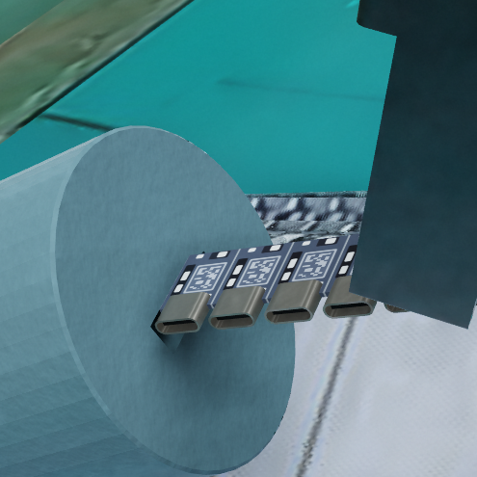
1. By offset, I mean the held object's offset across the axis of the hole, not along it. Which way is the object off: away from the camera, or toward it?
toward
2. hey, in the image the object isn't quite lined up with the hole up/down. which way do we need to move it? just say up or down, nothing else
down
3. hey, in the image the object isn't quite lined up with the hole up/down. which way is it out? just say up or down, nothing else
up
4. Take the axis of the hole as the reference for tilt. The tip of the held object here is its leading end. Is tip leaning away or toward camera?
toward
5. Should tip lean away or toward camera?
away
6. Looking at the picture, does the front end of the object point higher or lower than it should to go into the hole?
higher
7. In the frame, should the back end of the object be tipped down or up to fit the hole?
up
